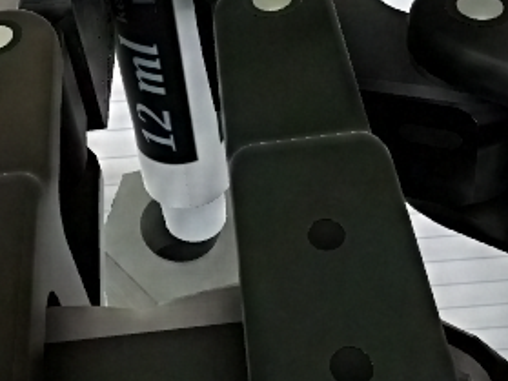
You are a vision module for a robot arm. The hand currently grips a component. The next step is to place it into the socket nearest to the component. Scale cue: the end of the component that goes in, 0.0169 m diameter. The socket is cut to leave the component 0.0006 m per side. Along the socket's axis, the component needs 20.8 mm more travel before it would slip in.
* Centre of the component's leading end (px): (195, 217)
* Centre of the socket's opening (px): (180, 224)
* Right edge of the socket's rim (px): (220, 225)
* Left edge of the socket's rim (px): (140, 223)
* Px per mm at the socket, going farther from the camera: 4.0
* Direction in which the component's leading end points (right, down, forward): [0.15, 0.78, 0.61]
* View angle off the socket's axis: 28°
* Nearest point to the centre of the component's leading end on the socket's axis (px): (180, 175)
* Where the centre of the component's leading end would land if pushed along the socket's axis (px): (194, 264)

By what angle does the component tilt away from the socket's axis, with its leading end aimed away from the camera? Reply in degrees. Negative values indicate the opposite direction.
-11

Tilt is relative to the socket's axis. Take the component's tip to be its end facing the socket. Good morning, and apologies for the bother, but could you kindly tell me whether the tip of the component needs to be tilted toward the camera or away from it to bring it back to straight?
Away

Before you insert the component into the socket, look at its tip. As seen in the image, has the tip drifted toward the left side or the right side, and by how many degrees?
The right side, 7 degrees

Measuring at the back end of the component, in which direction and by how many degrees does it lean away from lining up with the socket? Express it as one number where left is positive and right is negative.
+7°

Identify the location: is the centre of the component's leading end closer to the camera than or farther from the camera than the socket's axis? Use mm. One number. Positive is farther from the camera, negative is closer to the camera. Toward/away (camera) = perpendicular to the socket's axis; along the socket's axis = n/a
-9.5

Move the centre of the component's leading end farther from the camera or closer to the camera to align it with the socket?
Farther
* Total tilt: 13°
